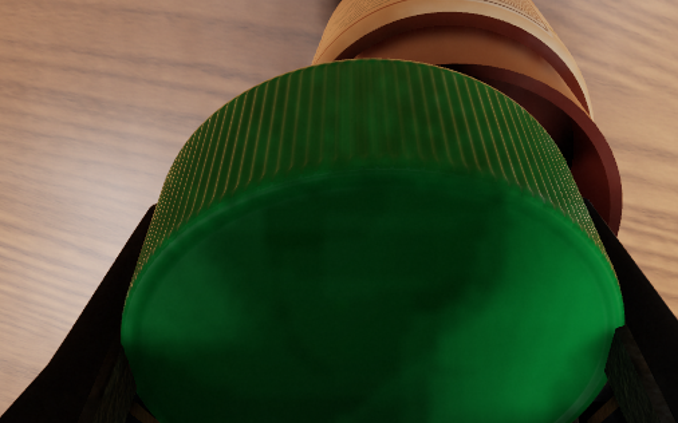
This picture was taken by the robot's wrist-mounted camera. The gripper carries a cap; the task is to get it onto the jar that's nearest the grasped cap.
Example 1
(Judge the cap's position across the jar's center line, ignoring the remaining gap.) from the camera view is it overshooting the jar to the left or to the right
to the left
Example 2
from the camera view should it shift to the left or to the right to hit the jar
to the right
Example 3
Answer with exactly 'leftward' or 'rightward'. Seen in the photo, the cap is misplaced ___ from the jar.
leftward
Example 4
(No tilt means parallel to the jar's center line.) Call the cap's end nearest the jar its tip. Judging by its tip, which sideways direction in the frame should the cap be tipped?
Right
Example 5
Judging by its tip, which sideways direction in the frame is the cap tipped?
Left
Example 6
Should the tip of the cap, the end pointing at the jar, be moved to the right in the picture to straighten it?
Yes
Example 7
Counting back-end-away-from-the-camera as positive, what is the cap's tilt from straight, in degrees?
7 degrees
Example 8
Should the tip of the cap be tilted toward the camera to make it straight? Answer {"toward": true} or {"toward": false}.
{"toward": false}
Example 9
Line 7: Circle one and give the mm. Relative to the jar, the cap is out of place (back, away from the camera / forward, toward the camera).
Forward, toward the camera, 1.1 mm
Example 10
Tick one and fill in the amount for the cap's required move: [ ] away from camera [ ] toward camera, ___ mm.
Away from camera, 1.1 mm
